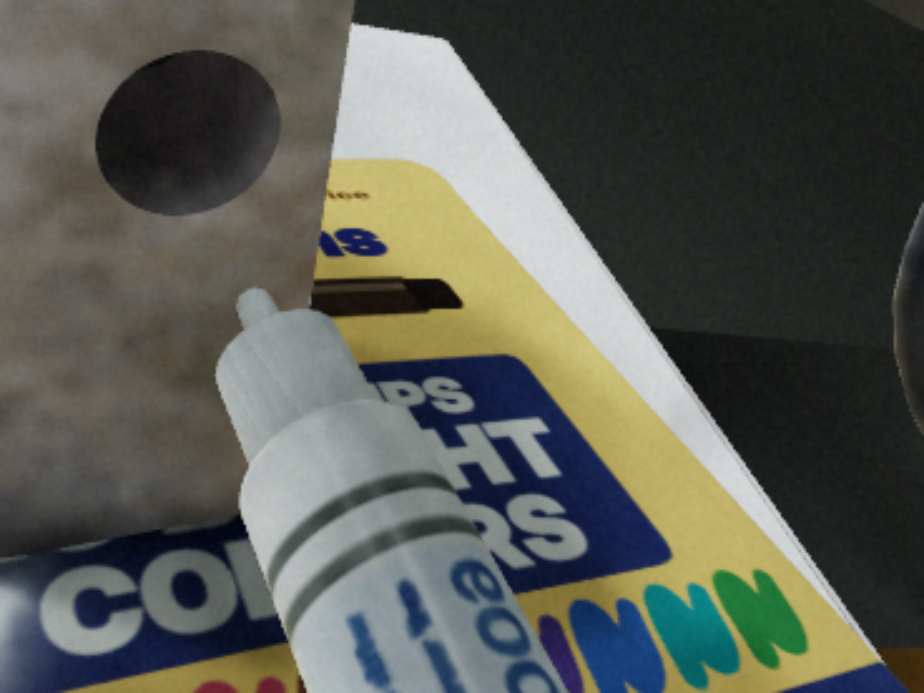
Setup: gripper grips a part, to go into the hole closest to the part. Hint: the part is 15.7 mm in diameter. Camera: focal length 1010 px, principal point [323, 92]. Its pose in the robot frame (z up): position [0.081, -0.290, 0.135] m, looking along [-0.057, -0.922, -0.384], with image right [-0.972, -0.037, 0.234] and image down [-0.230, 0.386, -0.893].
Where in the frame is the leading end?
[249, 293]

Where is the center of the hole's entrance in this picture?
[190, 136]

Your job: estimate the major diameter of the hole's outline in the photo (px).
189

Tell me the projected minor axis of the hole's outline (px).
159

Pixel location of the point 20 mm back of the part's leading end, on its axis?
[331, 470]

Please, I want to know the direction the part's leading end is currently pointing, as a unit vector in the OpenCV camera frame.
[-0.38, -0.56, 0.73]

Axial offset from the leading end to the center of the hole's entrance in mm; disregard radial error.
24.7 mm

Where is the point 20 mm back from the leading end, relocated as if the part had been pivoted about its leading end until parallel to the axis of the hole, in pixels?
[318, 449]

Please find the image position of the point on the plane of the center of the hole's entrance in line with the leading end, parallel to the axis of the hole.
[191, 162]

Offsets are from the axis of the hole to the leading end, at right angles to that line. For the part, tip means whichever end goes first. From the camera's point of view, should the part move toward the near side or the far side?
Toward the near side.

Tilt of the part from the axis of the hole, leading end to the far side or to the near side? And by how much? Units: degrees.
9.4° to the near side

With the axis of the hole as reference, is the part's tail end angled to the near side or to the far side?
far side

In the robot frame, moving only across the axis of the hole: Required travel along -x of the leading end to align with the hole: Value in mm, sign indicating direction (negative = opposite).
-0.7

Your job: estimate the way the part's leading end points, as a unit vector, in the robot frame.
[0.46, -0.88, 0.13]

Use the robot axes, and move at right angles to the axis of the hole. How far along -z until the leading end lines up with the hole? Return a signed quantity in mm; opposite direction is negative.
-3.4

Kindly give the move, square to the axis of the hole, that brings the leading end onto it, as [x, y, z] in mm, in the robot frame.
[0.7, 0.3, 3.4]
